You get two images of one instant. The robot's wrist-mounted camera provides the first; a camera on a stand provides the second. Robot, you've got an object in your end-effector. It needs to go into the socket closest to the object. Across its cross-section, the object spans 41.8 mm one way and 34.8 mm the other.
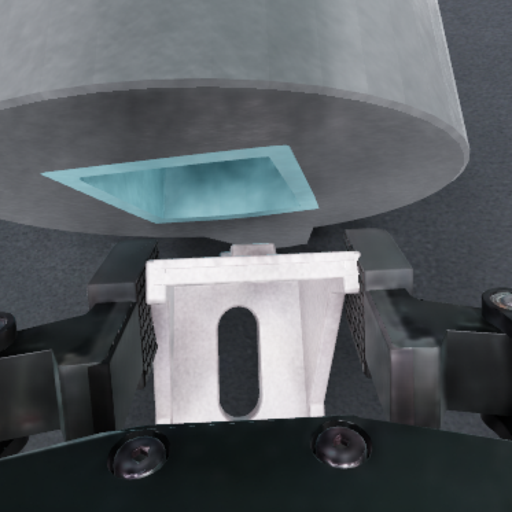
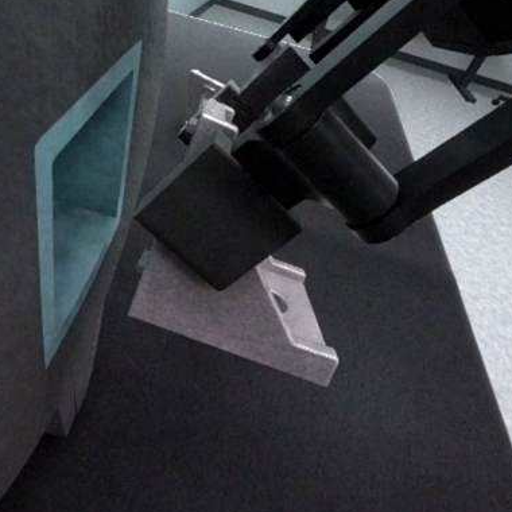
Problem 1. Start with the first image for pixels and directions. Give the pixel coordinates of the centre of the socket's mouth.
(206, 195)
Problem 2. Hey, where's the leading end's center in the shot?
(243, 248)
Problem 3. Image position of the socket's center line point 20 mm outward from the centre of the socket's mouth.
(206, 294)
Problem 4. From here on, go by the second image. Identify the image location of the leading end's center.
(162, 195)
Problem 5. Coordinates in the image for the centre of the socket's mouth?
(95, 202)
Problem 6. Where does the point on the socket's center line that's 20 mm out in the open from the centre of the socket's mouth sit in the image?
(195, 229)
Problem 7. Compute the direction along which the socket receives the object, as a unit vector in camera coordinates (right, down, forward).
[-0.97, -0.26, -0.01]
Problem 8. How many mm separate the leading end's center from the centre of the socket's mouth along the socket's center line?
12 mm
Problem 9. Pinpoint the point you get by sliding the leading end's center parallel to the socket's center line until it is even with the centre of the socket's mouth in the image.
(108, 181)
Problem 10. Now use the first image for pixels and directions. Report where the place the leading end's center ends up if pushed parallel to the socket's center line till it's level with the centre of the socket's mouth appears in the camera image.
(241, 191)
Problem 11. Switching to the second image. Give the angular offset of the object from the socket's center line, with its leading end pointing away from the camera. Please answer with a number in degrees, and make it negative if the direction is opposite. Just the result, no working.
-3
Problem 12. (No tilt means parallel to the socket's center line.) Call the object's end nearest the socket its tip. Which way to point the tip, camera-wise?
Away from the camera.
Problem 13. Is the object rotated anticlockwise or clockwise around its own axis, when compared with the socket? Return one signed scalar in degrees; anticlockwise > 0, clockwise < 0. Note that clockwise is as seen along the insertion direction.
-20
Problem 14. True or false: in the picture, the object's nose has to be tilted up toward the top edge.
False
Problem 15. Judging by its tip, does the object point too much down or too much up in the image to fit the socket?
up
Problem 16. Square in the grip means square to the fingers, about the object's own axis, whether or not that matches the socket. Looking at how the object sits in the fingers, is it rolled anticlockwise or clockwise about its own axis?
Clockwise
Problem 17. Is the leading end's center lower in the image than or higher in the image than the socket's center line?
Higher
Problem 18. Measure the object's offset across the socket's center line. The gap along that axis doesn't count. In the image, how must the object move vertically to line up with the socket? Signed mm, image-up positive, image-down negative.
-5 mm
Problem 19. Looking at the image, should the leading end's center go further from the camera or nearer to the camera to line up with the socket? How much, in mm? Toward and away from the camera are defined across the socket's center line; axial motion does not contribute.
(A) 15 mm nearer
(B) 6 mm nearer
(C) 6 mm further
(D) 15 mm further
B
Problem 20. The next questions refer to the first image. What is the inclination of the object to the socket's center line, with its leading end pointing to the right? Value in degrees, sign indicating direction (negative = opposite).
0
